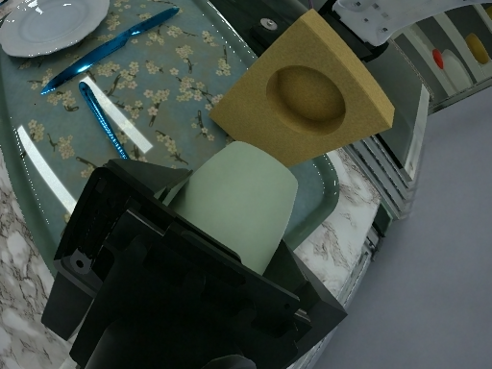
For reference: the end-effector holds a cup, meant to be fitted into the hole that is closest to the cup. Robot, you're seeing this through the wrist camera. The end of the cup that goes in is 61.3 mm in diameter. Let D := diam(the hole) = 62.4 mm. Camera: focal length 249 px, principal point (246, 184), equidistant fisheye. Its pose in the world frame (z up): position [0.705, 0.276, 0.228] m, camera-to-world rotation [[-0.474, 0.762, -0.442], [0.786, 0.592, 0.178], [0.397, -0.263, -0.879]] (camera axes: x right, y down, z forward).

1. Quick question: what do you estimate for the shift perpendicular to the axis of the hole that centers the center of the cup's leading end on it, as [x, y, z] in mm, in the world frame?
[-0.1, -2.2, 9.6]
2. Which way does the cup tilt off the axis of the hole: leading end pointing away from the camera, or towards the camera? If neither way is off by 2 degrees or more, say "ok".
Towards
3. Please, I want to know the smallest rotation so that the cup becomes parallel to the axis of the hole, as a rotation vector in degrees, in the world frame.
[-1, -18, -3]
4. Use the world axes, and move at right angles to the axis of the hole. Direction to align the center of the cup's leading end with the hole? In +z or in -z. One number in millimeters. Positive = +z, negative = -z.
10
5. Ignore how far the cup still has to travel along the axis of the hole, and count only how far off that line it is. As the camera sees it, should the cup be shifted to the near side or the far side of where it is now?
the near side
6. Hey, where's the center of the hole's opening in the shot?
(304, 103)
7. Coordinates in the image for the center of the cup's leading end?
(264, 164)
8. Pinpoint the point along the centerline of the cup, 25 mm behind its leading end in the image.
(242, 197)
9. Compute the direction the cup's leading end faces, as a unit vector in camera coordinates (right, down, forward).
[0.55, -0.82, 0.14]
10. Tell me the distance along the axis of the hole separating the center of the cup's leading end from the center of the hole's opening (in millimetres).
57
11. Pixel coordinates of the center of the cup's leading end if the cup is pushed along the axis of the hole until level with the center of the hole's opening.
(299, 111)
